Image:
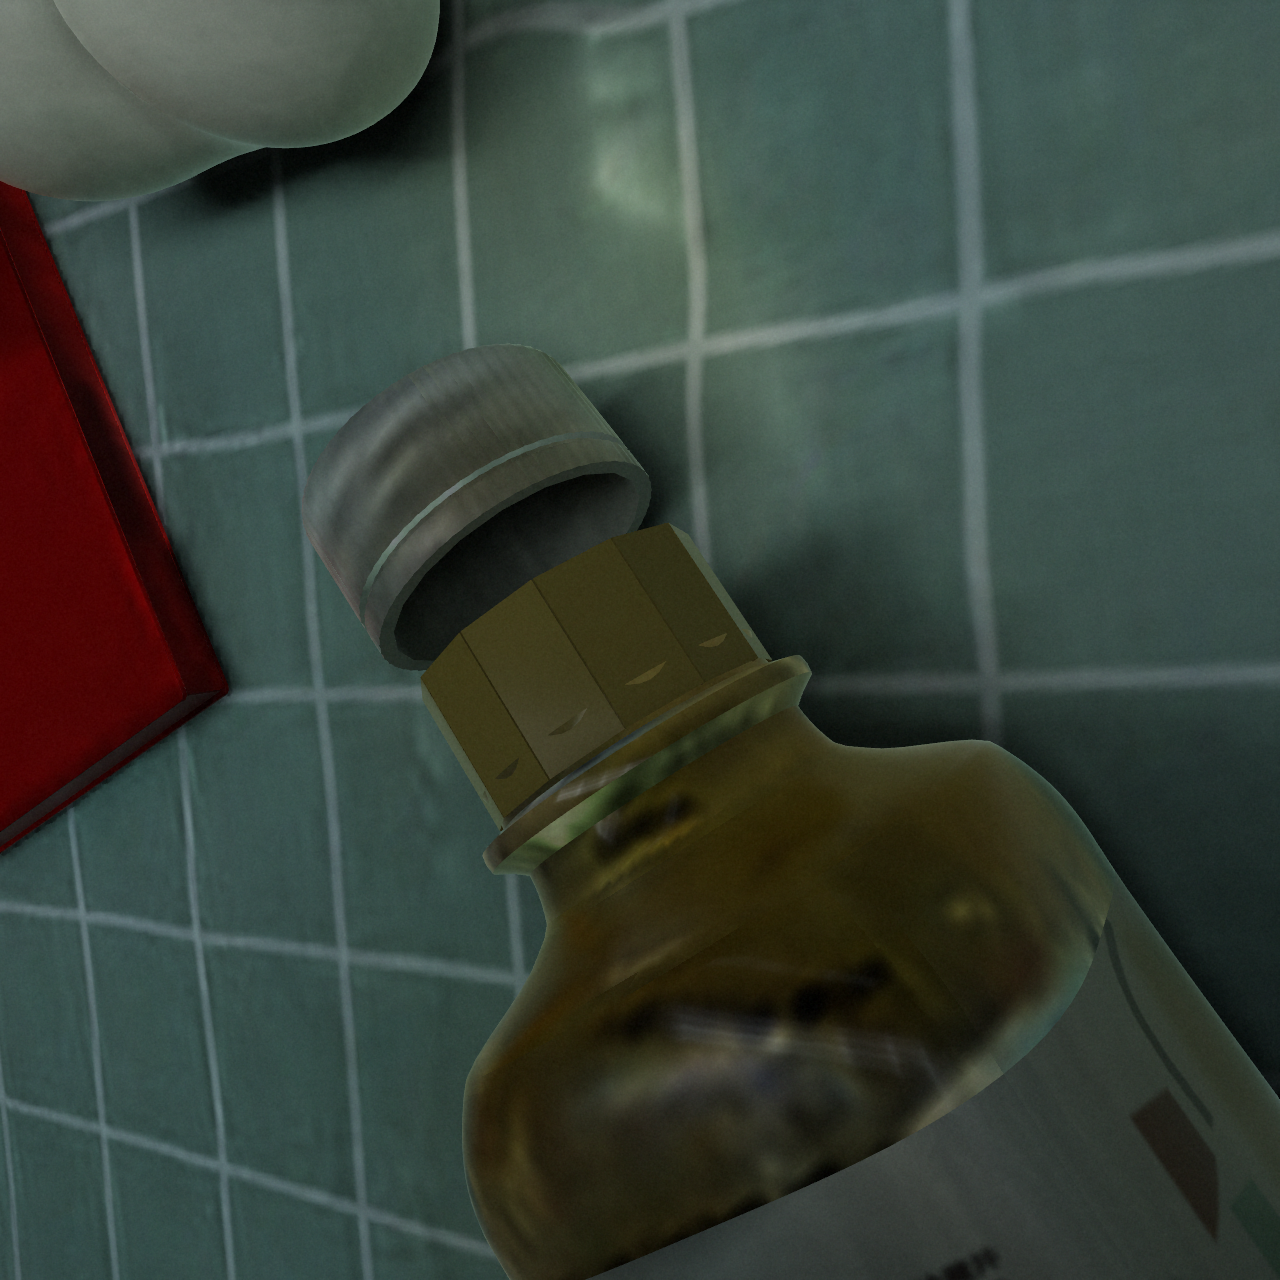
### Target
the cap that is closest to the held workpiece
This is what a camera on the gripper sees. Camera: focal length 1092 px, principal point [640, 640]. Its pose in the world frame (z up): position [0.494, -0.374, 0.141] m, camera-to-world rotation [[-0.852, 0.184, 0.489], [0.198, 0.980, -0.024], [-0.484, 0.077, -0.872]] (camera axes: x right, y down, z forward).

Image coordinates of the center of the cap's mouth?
[521, 572]

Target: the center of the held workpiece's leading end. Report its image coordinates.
[556, 616]

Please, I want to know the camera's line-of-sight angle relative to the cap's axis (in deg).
68

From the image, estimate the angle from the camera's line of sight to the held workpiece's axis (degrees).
76

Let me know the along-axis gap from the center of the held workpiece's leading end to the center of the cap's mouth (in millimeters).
12.6

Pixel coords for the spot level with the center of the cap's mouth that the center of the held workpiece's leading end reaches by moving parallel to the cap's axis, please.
[497, 534]

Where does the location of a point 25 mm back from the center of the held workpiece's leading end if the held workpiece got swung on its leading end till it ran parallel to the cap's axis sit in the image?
[682, 793]

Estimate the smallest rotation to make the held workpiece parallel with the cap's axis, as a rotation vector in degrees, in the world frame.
[3, 1, 5]

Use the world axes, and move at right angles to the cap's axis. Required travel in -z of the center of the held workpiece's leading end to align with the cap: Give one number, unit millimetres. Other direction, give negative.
12.0

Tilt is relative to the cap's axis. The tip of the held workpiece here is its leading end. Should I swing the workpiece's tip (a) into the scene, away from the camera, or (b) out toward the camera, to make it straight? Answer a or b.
a

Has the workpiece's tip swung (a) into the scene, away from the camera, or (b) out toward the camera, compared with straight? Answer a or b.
b

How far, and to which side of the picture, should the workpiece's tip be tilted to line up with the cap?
3° to the left

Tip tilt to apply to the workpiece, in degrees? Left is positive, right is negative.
+3°

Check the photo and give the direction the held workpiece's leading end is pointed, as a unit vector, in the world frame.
[0.39, -0.92, 0.03]

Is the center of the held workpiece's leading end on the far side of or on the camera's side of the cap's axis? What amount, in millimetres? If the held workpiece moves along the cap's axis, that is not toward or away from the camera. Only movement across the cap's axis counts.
13.9 mm to the camera's side

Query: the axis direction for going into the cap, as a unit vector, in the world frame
[0.47, -0.88, -0.02]
